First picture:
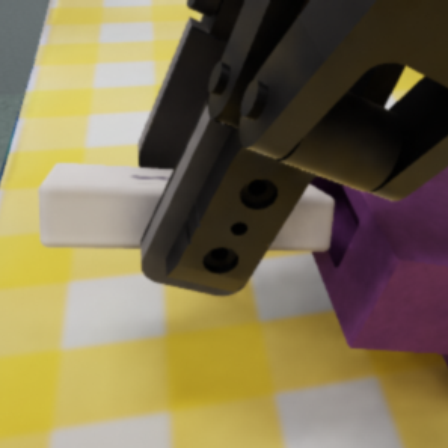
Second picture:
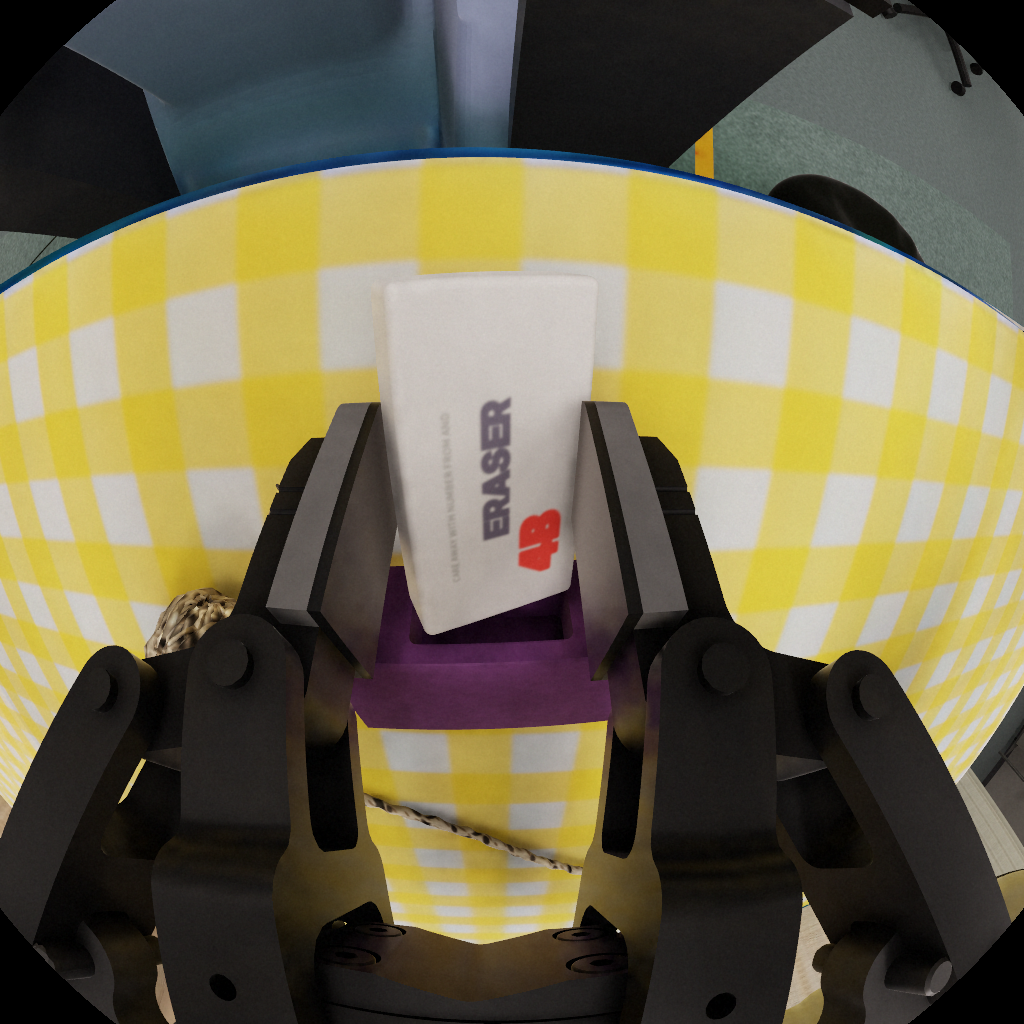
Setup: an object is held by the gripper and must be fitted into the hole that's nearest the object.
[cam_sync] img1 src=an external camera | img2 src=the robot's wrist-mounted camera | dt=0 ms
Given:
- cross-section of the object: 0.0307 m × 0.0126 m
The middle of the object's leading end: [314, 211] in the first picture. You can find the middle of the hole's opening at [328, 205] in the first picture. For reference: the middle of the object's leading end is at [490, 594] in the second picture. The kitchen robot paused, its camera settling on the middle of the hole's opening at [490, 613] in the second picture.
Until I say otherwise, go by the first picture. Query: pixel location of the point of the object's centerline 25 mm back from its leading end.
[210, 207]

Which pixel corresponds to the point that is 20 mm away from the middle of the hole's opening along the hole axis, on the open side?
[250, 192]

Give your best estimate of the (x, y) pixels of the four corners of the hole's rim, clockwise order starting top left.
[322, 147], [360, 222], [336, 270], [303, 192]

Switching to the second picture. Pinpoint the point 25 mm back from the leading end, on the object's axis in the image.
[488, 486]

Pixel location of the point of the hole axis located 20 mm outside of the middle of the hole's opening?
[485, 545]

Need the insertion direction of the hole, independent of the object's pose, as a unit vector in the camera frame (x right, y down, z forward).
[0.00, 0.74, 0.68]

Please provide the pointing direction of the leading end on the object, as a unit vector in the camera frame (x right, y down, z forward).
[-0.01, 0.83, 0.55]

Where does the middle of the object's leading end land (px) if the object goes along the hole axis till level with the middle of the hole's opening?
[491, 603]

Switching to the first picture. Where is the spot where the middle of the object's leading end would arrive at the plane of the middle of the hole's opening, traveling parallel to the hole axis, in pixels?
[325, 212]

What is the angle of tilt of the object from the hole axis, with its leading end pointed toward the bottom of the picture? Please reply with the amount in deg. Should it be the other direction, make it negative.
-7

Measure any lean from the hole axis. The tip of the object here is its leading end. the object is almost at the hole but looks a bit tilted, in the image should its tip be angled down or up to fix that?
its tip should be angled down.

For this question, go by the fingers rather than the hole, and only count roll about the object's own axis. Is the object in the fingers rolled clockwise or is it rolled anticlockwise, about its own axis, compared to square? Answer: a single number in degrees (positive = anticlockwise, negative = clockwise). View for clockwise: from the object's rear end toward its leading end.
25

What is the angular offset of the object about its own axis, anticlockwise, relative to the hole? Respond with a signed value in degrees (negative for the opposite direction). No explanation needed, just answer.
23

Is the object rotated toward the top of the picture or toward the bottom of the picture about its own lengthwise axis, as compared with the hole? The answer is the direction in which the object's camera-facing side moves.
up

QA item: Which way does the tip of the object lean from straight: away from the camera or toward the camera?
The tip leans 6° toward the camera.

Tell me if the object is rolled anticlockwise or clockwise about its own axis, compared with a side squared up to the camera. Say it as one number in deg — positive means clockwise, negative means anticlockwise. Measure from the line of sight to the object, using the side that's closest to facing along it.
12

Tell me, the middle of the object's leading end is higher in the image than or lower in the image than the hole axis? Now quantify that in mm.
2 mm lower

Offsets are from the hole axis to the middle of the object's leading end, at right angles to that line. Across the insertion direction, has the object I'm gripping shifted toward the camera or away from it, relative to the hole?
It has shifted away from the camera.

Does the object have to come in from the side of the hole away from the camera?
Yes

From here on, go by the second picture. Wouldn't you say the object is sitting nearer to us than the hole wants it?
No

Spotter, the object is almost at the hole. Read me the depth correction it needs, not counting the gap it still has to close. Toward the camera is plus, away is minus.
+2 mm
